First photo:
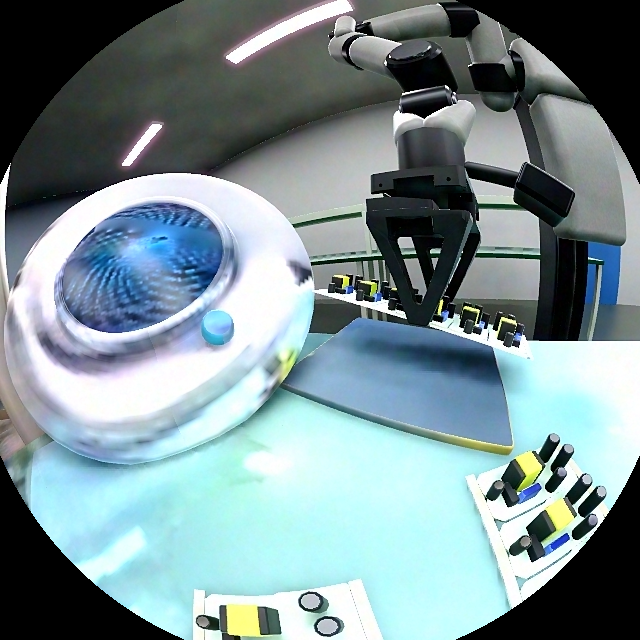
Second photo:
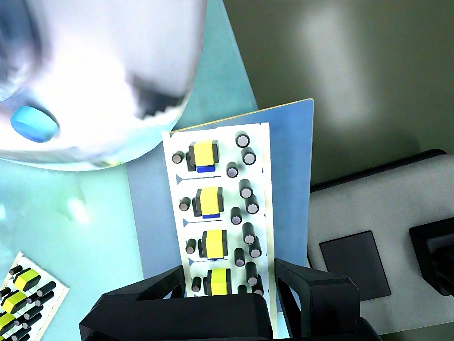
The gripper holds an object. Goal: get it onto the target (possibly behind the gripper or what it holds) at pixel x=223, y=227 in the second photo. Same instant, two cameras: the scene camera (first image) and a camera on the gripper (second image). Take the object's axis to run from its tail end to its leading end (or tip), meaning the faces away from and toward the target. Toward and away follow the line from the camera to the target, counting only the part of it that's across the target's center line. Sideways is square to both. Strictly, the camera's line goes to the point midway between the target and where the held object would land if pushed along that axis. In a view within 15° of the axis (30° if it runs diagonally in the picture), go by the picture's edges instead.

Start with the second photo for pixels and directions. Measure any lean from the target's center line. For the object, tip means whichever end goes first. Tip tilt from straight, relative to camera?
6° toward the camera.
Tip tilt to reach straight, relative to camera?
6° away from the camera.
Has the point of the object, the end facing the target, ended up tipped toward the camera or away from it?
Toward the camera
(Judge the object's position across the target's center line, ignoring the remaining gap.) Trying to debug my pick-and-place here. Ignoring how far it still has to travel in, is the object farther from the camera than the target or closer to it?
Farther
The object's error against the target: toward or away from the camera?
Away
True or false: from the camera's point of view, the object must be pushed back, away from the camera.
False
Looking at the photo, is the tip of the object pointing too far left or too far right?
It's pointing too far left.
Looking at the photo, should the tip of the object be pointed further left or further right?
It should be pointed further right.
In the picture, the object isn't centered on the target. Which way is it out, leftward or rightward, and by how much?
Rightward, 12.8 mm
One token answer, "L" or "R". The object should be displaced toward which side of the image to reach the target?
L
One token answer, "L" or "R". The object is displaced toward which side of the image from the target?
R
